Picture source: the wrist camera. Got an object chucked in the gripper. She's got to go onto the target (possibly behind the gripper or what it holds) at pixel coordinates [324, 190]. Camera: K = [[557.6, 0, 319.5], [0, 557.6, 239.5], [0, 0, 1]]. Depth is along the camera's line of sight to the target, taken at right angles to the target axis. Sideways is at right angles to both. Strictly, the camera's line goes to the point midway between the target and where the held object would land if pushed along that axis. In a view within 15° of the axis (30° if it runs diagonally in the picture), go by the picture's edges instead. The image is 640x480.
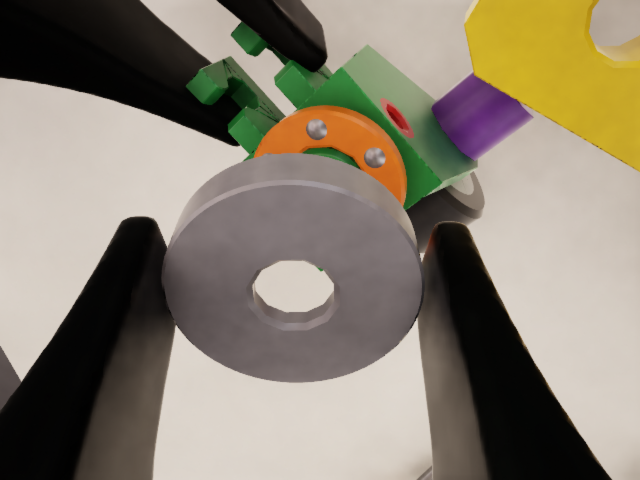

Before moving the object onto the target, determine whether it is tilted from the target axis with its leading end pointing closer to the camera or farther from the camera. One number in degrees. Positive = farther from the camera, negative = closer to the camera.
0

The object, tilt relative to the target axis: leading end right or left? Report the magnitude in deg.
Left, 16°

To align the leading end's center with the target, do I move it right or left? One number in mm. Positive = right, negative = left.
-2.7

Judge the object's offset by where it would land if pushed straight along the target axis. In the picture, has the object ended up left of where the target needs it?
No

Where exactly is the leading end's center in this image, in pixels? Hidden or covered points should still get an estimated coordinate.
(295, 261)

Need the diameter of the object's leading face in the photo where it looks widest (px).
243 px

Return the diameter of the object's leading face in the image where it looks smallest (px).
194 px

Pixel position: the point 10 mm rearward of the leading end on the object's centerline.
(293, 295)

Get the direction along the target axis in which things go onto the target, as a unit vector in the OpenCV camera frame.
[0.24, -0.45, 0.86]

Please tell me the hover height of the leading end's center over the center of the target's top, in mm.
35.6 mm

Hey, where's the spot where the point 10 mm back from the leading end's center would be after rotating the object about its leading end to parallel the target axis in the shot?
(280, 288)

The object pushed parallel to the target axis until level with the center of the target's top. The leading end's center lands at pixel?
(335, 192)

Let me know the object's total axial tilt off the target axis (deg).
16°
